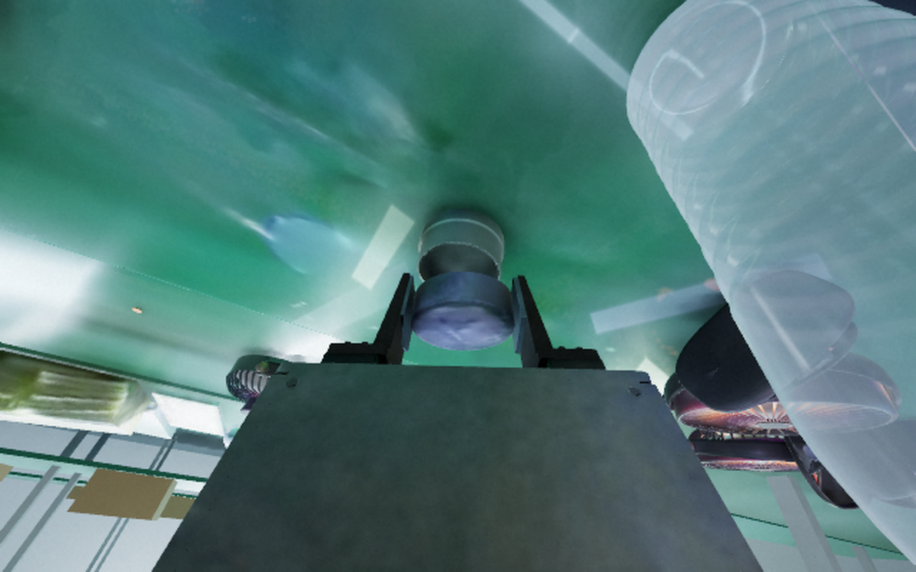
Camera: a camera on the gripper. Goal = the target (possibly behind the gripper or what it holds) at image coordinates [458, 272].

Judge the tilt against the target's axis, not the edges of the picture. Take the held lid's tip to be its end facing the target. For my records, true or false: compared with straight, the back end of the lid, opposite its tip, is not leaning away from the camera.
False
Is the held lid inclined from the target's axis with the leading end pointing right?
no
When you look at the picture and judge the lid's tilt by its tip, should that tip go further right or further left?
The tip should go further right.
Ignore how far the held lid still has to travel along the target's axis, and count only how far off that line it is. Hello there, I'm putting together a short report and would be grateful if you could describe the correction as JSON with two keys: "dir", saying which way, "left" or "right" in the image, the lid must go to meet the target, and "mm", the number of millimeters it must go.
{"dir": "left", "mm": 4.9}
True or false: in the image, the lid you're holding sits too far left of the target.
False
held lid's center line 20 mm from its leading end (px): (462, 329)
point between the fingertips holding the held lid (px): (463, 294)
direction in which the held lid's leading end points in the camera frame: [0.03, -0.81, 0.58]
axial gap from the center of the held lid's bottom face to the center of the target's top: 25.4 mm
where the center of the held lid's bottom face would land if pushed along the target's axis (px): (465, 271)
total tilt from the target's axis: 5°
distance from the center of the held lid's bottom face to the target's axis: 5.1 mm
